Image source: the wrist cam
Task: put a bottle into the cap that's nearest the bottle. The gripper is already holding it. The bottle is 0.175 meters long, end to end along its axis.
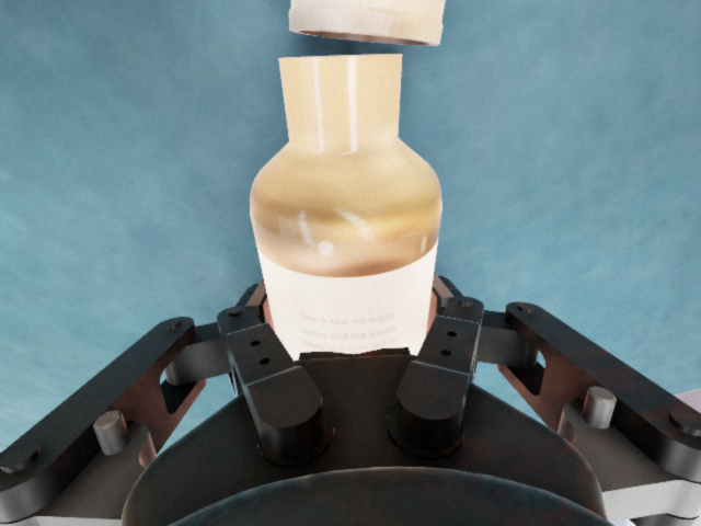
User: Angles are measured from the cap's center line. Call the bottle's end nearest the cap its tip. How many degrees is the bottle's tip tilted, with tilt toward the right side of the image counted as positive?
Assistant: -6°
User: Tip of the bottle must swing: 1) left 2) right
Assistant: 2
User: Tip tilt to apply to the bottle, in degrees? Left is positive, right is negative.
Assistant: -6°
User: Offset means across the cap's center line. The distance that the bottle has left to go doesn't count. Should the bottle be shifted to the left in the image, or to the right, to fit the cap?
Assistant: It should be shifted to the right.
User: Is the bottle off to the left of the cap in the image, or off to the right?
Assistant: It's off to the left.
